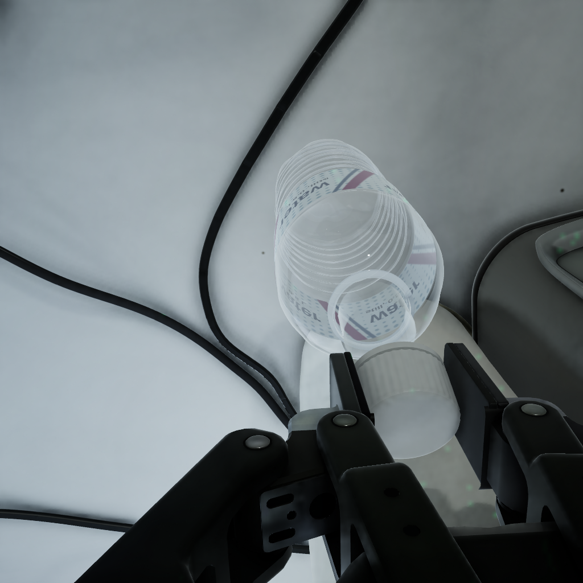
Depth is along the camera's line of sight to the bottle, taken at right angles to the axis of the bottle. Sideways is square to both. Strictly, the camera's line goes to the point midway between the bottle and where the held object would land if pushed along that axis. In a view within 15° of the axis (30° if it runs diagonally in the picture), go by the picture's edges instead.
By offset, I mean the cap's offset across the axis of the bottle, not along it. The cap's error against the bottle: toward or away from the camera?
Away

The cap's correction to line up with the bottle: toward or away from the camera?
Toward

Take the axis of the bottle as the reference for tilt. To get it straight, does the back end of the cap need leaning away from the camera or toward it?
Toward the camera
